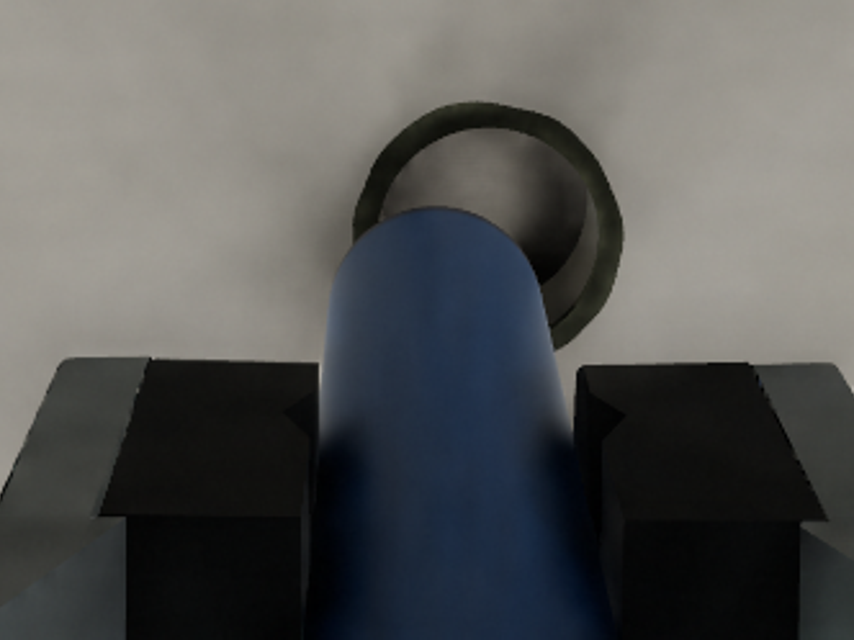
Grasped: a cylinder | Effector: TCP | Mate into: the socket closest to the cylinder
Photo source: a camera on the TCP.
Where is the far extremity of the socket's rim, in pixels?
[500, 348]

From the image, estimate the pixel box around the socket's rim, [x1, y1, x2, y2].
[379, 128, 598, 349]

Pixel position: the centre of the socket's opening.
[488, 238]

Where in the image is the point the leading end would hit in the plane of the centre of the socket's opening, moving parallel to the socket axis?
[432, 263]

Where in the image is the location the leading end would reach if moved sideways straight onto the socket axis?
[495, 282]

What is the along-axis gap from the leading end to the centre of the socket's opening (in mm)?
8 mm

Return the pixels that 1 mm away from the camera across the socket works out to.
12.4

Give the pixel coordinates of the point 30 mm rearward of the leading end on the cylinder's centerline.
[452, 566]

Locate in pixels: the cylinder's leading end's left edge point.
[328, 321]

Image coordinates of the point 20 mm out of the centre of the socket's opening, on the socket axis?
[508, 365]

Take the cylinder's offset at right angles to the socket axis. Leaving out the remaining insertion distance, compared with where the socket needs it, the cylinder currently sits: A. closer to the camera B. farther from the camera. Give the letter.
B

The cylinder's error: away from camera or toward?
Away from the camera.

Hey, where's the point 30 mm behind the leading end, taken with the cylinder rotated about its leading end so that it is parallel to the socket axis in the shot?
[452, 571]

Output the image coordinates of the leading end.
[435, 309]

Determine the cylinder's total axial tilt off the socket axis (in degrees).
1 deg
